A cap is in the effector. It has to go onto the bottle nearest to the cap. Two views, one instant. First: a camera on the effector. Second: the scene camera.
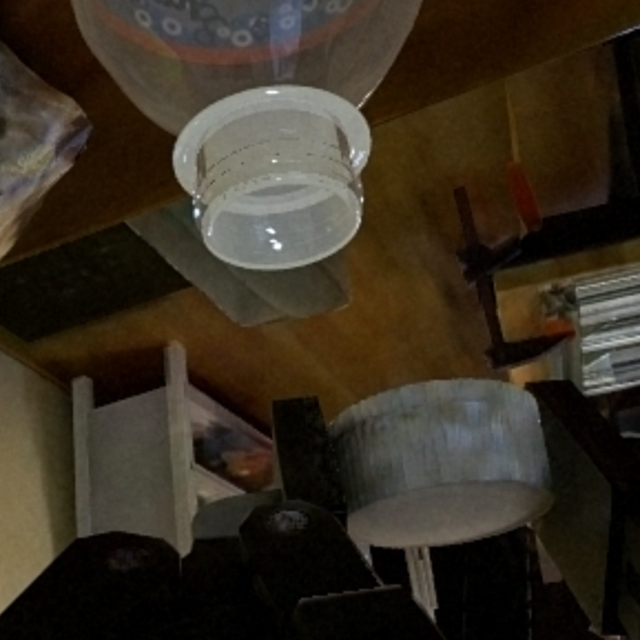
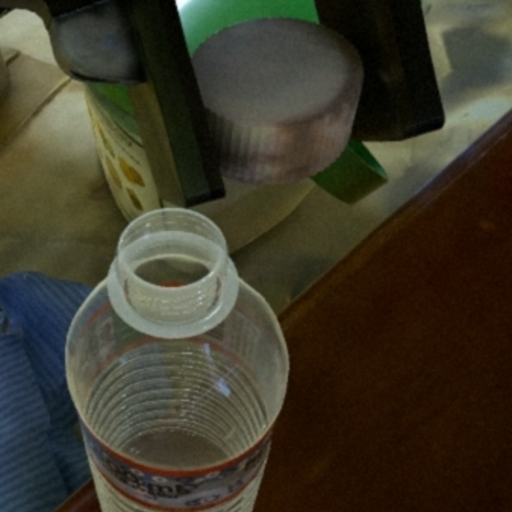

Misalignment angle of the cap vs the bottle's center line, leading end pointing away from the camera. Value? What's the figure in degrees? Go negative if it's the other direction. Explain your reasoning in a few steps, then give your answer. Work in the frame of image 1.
If it were straight, the cap would be seen about 68° from end-on
It's seen about 68° from end-on
Its tail end leans 68 - 68 = 0°
Final answer: 0
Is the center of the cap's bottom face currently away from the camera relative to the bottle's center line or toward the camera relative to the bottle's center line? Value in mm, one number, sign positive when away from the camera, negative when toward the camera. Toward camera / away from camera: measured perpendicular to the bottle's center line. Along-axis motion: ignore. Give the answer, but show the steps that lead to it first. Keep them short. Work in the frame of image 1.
Image 1: leading end at (429, 421), bottle at (281, 228)
Image 2: leading end at (263, 127), bottle at (171, 248)
Let g be the gap along the axis, d the offset away from image 1's camera, and s the offset to the right in image 1
s ≈ 17.3 mm
In image 1 it looks 30.5 mm out along the axis: 0.84 g + 0.55 d - 0.03 s = 30.5
In image 2 it looks 23.3 mm out along the axis: 0.59 g - 0.71 d + 0.39 s = 23.3
Solving: g = 33.8 mm, d = 4.8 mm
Final answer: 4.8
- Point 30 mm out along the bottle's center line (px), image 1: (304, 401)
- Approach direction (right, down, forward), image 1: [-0.08, -0.89, 0.44]
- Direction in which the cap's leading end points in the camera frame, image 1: [-0.08, -0.90, 0.43]
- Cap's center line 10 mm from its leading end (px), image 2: (269, 87)
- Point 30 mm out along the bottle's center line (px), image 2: (170, 160)
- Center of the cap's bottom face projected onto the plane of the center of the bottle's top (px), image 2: (248, 233)
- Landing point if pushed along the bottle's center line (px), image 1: (393, 225)
